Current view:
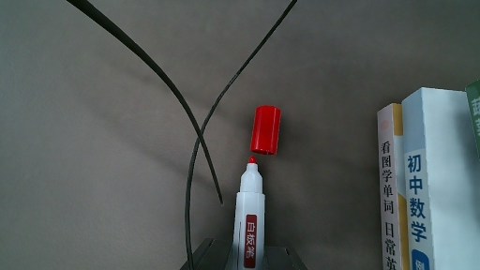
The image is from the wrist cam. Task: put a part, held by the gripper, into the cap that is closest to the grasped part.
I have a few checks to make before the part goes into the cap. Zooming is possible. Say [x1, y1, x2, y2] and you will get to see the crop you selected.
[190, 110, 290, 210]
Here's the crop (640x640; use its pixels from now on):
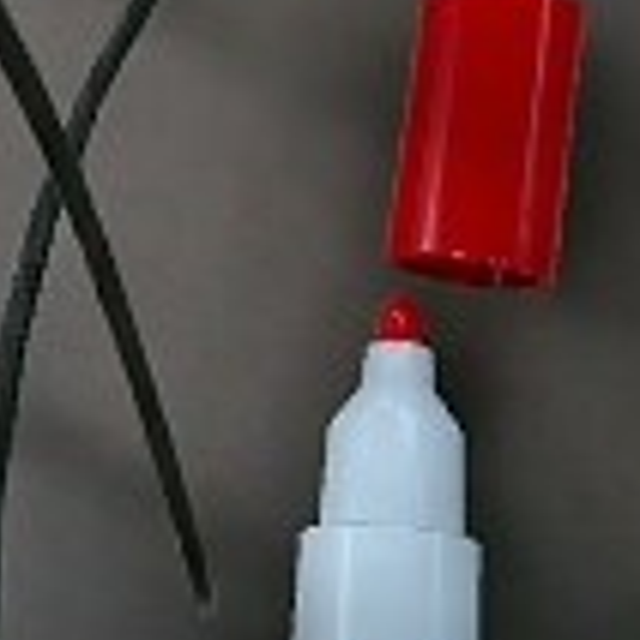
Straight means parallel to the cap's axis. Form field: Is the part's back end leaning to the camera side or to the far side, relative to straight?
The back end leans 11° to the camera side.
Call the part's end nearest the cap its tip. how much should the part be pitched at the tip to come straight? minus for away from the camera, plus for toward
+11°
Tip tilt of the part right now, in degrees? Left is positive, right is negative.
+5°
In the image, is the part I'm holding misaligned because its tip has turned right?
No
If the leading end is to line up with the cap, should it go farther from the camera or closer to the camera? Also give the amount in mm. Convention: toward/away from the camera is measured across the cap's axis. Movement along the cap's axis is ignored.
Hard to tell from this view: somewhere between 15 mm closer and 0 mm. A closer look or another angle would help.
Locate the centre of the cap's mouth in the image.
(468, 273)
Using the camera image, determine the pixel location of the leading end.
(402, 294)
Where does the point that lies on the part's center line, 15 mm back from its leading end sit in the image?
(394, 441)
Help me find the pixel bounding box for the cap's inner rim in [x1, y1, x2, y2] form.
[399, 258, 538, 287]
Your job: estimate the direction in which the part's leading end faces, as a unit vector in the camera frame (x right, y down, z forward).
[0.07, -0.91, 0.42]
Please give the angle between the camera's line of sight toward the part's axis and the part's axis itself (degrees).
71
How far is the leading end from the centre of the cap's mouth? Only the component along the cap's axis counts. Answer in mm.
2 mm
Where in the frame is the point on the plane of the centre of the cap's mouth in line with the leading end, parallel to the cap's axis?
(405, 270)
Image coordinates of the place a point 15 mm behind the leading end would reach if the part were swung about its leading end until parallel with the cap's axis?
(381, 443)
